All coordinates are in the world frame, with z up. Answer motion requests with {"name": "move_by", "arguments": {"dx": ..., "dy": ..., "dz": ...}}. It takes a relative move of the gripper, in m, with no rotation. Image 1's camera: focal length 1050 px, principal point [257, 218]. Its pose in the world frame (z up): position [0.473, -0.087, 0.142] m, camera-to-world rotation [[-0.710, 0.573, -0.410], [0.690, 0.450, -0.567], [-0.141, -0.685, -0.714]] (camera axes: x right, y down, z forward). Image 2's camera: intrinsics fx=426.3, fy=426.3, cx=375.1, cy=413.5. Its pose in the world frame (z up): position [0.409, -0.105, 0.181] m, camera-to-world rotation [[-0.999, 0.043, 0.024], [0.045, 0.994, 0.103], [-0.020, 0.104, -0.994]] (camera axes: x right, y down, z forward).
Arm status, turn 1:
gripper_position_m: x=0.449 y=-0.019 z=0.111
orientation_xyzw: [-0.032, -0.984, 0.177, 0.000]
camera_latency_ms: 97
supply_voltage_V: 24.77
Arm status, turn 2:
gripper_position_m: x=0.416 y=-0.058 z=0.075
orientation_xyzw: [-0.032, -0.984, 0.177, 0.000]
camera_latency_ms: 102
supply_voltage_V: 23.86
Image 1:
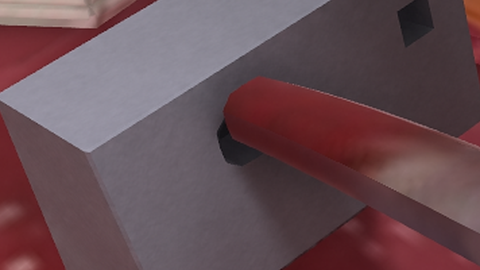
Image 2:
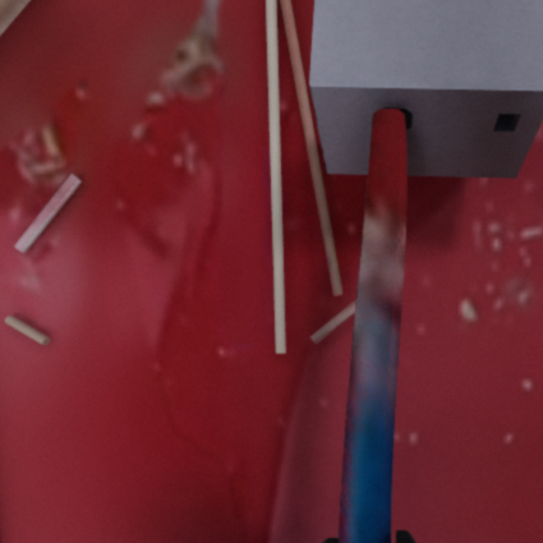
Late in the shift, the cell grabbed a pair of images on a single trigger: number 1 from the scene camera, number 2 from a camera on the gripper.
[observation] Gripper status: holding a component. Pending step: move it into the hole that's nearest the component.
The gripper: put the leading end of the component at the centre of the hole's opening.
{"name": "move_by", "arguments": {"dx": -0.002, "dy": -0.004, "dz": -0.008}}
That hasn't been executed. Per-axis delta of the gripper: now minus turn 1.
x=-0.033 y=-0.039 z=-0.036
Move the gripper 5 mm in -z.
{"name": "move_by", "arguments": {"dx": 0.000, "dy": 0.000, "dz": -0.005}}
